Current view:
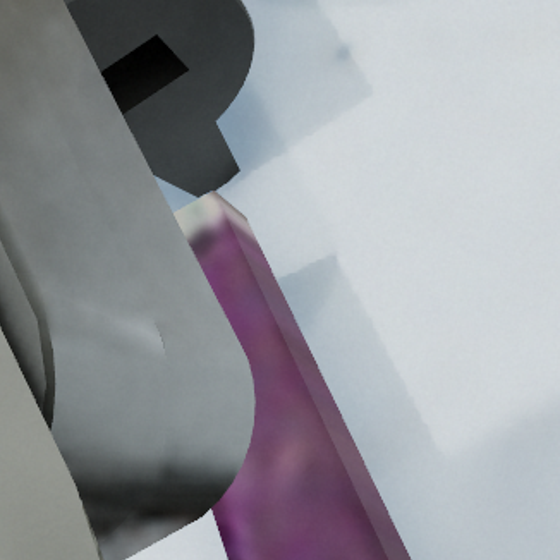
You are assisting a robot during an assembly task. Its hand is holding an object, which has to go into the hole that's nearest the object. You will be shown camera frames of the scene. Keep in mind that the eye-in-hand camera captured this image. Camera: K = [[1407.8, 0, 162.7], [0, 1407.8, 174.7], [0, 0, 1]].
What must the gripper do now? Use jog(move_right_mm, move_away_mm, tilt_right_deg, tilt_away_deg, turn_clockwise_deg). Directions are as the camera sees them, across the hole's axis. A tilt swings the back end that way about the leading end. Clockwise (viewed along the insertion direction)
jog(0.1, -9.3, 3, 1, 3)
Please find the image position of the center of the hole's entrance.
[119, 88]
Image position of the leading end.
[184, 225]
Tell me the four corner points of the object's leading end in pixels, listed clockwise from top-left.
[123, 240], [212, 185], [243, 211], [157, 264]
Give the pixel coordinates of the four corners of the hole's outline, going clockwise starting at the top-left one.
[46, 108], [156, 34], [189, 70], [83, 140]
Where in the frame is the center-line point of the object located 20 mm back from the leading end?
[235, 355]
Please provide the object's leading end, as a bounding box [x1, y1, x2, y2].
[123, 185, 243, 264]
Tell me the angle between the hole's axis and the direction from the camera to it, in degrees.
52
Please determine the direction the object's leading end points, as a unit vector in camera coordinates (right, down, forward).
[-0.30, -0.76, 0.57]
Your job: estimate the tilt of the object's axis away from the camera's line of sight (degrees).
57
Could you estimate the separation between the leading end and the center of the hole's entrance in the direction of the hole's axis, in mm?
17.6
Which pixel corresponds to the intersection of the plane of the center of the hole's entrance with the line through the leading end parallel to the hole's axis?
[136, 127]
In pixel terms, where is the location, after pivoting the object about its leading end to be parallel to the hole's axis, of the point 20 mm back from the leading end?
[244, 352]
